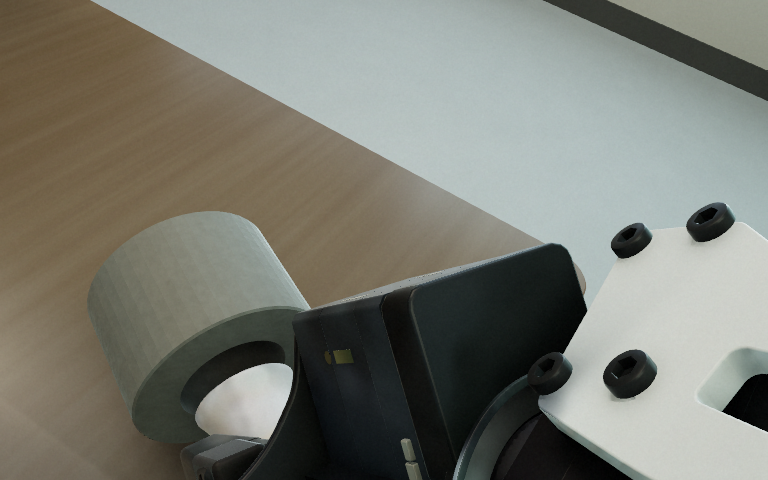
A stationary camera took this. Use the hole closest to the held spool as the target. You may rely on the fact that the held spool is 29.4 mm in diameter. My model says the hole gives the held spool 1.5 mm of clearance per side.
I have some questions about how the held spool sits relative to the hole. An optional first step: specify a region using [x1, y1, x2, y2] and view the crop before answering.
[130, 260, 350, 480]
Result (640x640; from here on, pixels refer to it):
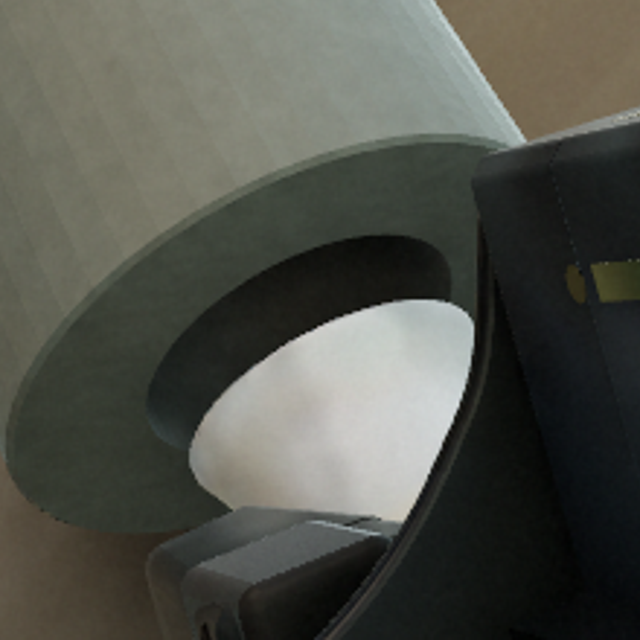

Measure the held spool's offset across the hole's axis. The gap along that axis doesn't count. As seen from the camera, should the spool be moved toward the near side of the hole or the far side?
far

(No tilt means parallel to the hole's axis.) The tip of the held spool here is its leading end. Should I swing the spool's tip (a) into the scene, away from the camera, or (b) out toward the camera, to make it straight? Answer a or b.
a

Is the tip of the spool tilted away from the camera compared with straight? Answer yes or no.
no

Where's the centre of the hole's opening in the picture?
[304, 346]

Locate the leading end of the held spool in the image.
[334, 393]

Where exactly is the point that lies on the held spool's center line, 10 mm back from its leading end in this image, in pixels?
[378, 480]

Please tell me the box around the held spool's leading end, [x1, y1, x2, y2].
[188, 297, 471, 486]

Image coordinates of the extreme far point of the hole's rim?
[340, 414]

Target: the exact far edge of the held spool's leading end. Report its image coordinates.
[363, 447]

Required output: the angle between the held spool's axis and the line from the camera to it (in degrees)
65

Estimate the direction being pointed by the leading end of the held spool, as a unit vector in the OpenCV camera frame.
[-0.51, -0.70, 0.49]

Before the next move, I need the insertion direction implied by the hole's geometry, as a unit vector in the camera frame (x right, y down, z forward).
[-0.52, -0.66, 0.54]

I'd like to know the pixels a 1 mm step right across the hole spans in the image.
10.5

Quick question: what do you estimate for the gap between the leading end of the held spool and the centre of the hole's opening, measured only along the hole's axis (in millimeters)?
7

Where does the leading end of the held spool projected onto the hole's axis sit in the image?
[335, 403]

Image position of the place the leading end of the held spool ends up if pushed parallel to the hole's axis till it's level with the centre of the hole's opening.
[303, 336]
